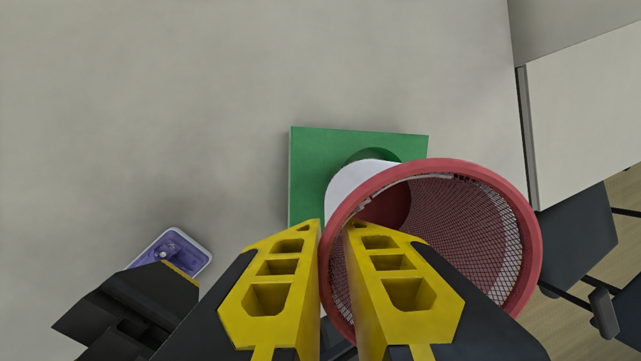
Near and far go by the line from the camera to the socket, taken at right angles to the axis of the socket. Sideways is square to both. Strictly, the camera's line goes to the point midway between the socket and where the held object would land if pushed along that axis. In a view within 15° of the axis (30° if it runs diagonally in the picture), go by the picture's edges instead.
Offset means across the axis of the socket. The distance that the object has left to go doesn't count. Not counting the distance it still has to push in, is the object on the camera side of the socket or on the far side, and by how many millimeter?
On the camera side, 16.1 mm.
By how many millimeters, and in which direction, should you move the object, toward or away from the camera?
16.1 mm away from the camera
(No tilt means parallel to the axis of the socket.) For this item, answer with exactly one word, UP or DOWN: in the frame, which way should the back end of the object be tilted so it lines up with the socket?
UP
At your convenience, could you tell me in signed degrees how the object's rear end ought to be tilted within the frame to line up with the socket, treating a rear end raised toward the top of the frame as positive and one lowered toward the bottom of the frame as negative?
+7°
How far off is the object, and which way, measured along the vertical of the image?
16.4 mm toward the bottom
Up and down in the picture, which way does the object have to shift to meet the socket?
Up
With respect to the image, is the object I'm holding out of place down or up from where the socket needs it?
down
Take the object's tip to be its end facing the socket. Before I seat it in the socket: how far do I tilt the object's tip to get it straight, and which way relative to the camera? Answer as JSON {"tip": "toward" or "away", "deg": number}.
{"tip": "toward", "deg": 9}
